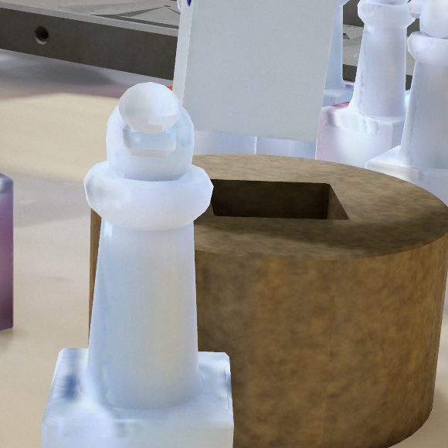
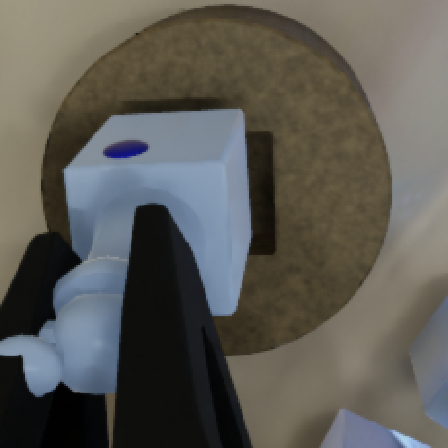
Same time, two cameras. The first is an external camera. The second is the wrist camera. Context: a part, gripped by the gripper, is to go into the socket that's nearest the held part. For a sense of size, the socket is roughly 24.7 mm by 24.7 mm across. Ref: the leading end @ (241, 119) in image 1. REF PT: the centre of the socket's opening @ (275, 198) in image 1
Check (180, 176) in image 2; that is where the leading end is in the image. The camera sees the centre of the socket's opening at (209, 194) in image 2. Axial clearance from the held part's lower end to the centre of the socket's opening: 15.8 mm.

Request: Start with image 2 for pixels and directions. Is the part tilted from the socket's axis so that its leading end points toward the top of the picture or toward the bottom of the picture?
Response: Up
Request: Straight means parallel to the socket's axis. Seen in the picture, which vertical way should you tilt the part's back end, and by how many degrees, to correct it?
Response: Up, 4°
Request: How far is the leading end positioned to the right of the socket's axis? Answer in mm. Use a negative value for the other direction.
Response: -4.0
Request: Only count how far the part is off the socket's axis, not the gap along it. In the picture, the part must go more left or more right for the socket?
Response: More right
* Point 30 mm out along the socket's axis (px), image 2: (193, 239)
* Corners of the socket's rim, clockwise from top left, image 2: (143, 134), (272, 130), (275, 255), (150, 255)
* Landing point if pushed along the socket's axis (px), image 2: (190, 157)
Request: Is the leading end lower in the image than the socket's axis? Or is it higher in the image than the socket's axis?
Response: Higher
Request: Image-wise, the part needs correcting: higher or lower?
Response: Lower
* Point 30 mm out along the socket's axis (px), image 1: (285, 40)
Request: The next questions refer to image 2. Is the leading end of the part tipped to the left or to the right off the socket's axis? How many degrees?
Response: 1° right
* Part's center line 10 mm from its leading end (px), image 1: (248, 65)
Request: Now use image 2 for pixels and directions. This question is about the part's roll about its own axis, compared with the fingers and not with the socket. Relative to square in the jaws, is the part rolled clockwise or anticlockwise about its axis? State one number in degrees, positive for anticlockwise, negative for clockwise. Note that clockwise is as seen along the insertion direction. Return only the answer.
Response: -8
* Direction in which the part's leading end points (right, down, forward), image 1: [-0.16, 0.93, 0.33]
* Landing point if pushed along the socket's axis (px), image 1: (237, 202)
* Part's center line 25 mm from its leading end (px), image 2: (157, 223)
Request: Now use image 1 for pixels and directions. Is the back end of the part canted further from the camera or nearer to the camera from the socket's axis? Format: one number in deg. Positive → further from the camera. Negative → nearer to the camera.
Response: -1
